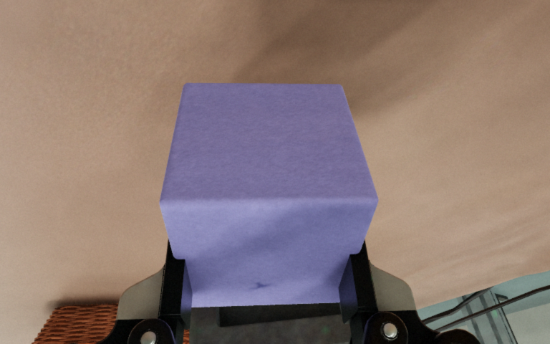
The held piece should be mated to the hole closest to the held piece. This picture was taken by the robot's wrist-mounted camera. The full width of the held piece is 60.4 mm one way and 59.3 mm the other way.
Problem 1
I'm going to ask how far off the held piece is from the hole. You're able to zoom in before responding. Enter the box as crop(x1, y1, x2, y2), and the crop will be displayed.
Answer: crop(90, 24, 410, 344)
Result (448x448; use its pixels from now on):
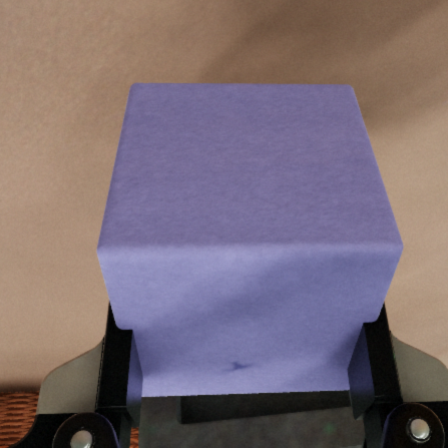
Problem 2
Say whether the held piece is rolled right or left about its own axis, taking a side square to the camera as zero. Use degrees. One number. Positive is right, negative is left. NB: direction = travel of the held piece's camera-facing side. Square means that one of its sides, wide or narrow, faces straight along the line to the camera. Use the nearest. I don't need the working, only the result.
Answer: +4
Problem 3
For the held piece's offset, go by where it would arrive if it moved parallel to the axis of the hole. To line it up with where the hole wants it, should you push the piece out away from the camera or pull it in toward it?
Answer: Push out
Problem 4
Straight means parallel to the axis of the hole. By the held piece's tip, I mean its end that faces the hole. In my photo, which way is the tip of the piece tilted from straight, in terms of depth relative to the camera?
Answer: Toward the camera
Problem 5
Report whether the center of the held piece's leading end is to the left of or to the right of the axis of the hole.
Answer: Left
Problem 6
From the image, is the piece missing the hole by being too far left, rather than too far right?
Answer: Yes
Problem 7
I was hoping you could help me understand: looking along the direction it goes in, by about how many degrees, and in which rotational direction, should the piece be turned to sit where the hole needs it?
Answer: 4° counterclockwise
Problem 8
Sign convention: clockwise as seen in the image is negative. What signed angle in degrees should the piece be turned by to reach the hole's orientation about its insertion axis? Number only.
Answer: 4
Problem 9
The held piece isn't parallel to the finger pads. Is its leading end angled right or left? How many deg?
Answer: 0°
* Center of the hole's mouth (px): (261, 326)
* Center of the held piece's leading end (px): (241, 305)
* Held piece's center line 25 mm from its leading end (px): (243, 254)
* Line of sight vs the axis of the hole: 22°
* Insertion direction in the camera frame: [-0.04, 0.56, 0.83]
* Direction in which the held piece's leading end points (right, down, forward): [-0.04, 0.70, 0.71]
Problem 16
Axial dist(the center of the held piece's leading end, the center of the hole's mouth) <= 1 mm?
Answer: No
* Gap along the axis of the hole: 2.43 cm
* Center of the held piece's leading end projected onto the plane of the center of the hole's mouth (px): (240, 333)
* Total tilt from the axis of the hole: 10°
